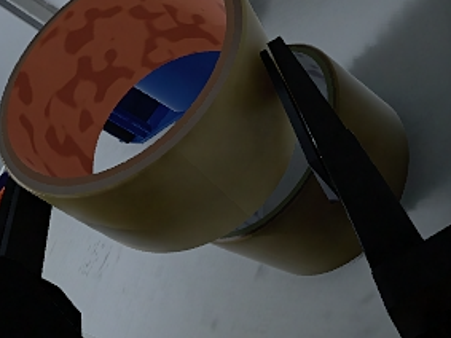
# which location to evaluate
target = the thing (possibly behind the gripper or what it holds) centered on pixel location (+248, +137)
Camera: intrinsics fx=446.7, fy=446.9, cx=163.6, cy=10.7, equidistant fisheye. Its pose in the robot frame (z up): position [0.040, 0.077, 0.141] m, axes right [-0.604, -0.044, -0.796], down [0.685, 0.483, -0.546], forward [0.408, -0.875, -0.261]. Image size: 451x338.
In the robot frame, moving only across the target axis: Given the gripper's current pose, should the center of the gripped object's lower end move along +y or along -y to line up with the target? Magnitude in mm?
-y, 6.4 mm
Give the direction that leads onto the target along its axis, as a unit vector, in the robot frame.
[0.00, 0.00, -1.00]
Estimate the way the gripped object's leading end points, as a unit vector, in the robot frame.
[0.39, -0.20, -0.90]
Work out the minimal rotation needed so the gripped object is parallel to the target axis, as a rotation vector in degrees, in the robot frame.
[12, 23, 0]
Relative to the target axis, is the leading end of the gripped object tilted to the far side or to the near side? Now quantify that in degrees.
far side, 24°
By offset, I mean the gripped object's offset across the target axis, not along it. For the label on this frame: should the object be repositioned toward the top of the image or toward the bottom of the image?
Top
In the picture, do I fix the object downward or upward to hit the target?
Fix it upward in the picture.
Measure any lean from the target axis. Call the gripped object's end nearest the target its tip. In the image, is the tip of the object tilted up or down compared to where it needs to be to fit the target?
down
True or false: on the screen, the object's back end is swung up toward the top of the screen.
True
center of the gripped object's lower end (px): (180, 135)
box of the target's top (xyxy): [178, 42, 337, 243]
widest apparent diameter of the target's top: 224 px
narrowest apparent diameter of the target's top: 125 px
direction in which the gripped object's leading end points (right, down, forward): [0.49, 0.66, 0.57]
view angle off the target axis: 57°
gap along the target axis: 25.0 mm
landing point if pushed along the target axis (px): (231, 164)
